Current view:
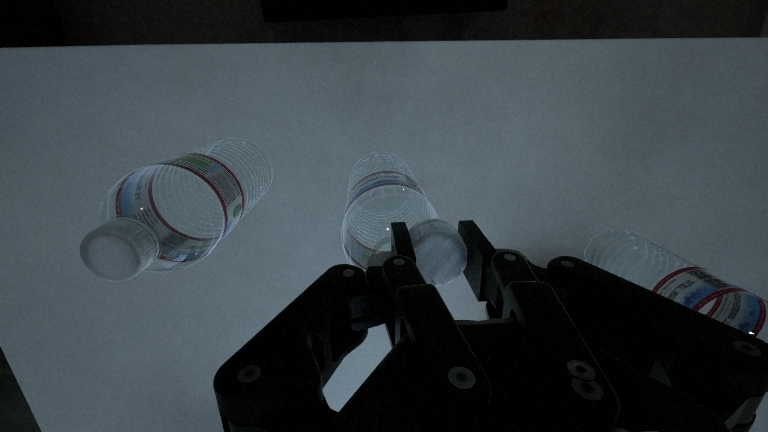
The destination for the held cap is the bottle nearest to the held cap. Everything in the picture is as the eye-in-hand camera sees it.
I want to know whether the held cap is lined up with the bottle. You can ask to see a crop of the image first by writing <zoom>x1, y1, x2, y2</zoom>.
<zoom>320, 140, 510, 330</zoom>
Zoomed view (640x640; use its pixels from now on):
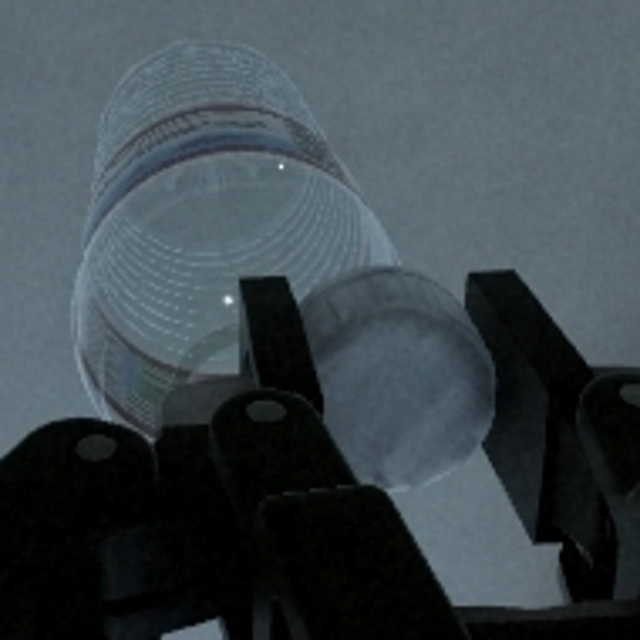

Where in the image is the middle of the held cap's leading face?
(377,356)

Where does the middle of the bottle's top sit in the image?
(257,408)

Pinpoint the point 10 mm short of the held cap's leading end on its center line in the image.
(390,388)

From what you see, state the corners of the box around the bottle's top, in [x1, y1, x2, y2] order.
[166, 324, 349, 487]

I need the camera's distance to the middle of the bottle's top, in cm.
19.4 cm

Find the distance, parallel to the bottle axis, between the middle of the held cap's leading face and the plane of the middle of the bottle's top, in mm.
18.4 mm

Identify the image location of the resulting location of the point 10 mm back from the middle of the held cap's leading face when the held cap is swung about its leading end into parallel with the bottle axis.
(390,387)

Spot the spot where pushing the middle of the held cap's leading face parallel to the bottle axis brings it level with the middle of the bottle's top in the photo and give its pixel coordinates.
(355,308)

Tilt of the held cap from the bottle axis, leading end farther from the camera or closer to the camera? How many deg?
closer, 1 deg

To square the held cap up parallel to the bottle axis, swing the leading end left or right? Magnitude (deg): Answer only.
0 deg

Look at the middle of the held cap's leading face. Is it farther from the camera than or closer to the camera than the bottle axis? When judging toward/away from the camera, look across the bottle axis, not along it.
closer

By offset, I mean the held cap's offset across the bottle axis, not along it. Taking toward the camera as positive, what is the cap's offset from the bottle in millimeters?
11.8 mm

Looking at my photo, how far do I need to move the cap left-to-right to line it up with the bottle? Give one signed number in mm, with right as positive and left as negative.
-19.6 mm

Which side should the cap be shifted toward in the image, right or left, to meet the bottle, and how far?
Left, 19.6 mm

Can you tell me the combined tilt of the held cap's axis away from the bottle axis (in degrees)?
1 deg
